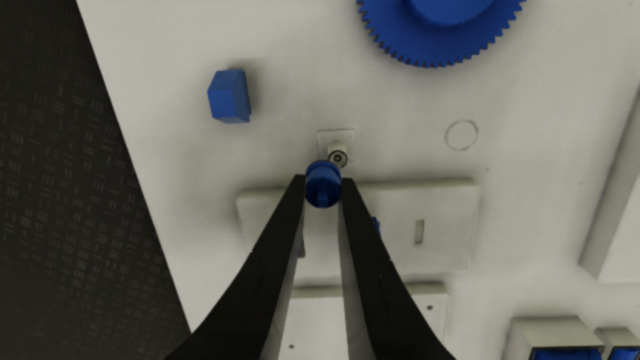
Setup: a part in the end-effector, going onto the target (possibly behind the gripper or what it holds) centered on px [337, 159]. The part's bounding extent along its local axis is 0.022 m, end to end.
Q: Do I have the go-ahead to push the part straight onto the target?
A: No. Move the part 6 mm right and 4 mm towards the camera. Then slide it straight on.
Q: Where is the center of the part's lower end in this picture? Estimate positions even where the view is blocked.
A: [322, 175]
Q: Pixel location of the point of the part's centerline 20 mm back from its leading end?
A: [322, 199]
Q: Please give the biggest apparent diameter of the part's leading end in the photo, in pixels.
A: 36 px
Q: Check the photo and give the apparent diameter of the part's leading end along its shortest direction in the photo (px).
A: 33 px
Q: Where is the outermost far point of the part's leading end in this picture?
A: [323, 191]
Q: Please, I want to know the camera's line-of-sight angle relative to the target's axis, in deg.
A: 20°
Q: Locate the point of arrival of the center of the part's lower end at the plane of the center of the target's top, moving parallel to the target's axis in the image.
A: [323, 169]
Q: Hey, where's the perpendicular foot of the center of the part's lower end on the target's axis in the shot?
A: [338, 165]
